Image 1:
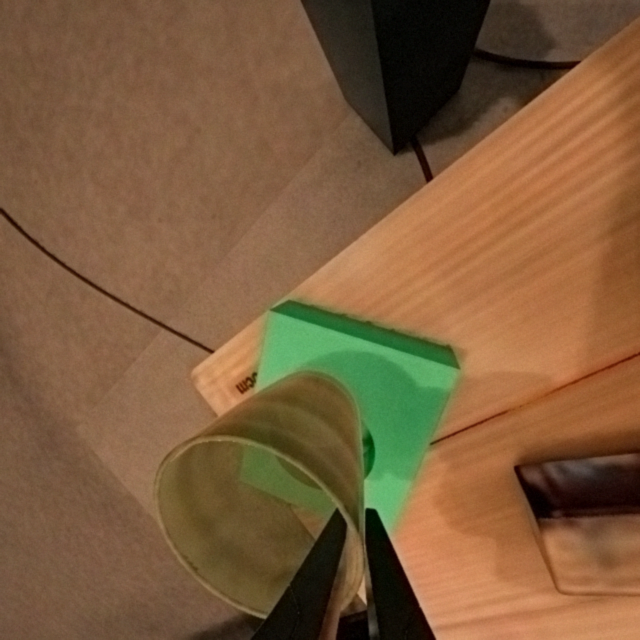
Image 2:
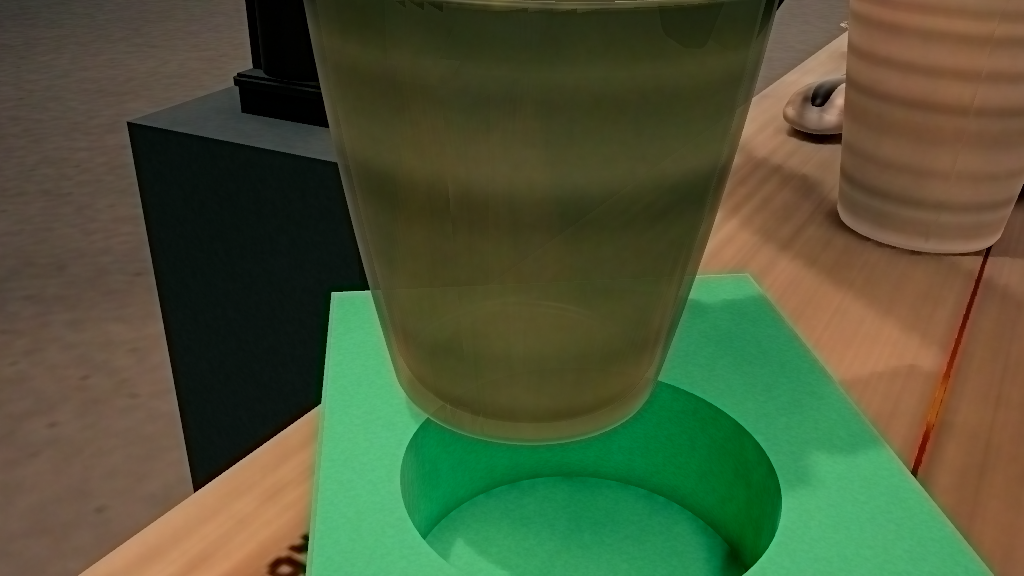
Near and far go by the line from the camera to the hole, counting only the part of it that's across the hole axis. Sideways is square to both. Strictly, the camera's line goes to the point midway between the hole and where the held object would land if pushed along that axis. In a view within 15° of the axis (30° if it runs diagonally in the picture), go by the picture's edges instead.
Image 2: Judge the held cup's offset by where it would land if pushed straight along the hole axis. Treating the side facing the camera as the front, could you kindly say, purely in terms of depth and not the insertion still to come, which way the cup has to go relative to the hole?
Toward the front
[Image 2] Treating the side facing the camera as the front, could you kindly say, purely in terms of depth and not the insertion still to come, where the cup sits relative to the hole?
Behind it
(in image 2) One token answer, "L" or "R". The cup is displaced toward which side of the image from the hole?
L
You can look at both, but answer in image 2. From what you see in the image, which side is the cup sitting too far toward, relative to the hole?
The left
